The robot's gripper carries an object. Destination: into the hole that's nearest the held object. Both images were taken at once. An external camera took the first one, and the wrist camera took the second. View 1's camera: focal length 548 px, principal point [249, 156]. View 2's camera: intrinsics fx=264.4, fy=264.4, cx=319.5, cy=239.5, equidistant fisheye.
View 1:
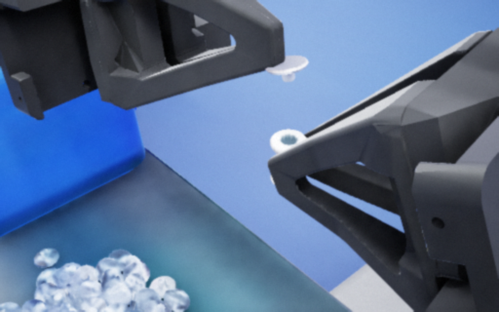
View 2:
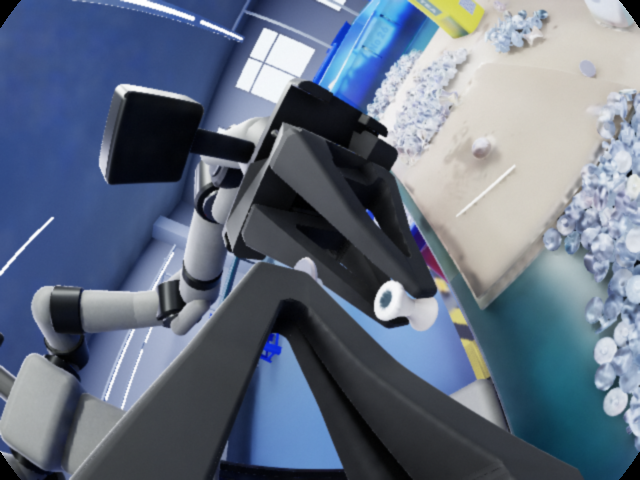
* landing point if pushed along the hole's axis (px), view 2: [383, 307]
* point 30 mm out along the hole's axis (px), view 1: [288, 65]

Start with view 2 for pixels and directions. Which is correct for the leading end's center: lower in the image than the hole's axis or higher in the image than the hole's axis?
lower

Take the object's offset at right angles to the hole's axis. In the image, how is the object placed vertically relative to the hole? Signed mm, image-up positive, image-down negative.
-2.6 mm
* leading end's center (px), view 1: [288, 80]
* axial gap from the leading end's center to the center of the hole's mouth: 23.1 mm

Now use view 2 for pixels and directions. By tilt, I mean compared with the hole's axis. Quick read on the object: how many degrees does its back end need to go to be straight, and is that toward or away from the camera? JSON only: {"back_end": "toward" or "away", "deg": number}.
{"back_end": "away", "deg": 9}
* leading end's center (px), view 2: [319, 286]
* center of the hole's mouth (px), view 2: [386, 299]
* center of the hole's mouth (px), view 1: [288, 140]
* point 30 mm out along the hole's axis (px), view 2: [300, 269]
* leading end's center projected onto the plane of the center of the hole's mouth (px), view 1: [289, 135]
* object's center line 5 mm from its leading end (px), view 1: [286, 66]

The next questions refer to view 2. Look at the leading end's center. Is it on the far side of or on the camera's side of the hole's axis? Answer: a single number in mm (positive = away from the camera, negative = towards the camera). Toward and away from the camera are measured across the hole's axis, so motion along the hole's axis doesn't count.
-0.1

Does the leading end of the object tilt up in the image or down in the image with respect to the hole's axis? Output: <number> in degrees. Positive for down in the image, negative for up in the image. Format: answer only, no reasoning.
-8

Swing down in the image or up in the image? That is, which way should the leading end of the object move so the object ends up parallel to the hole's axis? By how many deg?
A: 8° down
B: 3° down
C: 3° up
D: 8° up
A
